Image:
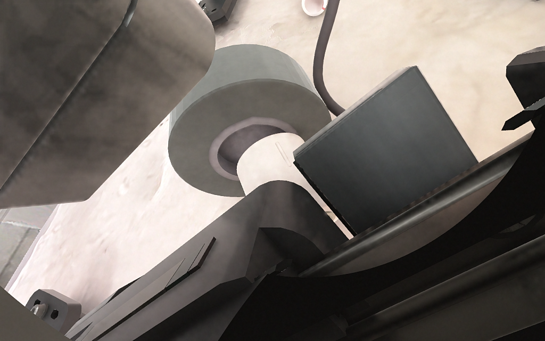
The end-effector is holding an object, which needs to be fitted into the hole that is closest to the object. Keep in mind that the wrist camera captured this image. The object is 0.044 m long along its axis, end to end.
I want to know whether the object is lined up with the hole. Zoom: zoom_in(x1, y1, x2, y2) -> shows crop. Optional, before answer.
zoom_in(160, 40, 350, 230)
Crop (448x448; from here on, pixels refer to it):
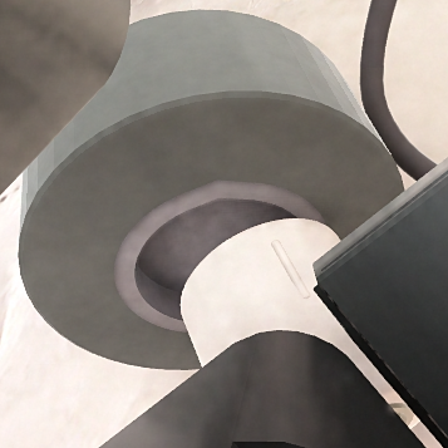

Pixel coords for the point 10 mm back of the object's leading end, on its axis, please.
(279, 313)

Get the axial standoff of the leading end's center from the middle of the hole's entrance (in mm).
5.6 mm

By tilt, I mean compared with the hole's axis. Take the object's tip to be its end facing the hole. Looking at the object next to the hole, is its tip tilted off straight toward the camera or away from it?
Its tip is tilted off toward the camera.

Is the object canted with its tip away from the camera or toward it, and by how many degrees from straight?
Tip toward the camera, 3°

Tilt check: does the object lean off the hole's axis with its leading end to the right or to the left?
left

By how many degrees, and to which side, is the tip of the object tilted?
9° to the left

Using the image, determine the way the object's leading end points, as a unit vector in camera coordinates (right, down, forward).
[-0.39, -0.76, 0.53]

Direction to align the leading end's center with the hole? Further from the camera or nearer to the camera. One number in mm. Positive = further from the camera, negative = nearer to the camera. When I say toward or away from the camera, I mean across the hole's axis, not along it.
-1.6

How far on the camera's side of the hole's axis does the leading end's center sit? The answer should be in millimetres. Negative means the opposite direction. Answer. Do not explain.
-1.6

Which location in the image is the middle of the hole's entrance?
(226, 268)

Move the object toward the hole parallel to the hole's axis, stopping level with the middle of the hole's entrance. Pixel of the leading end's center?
(257, 264)

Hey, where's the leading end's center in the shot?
(262, 281)
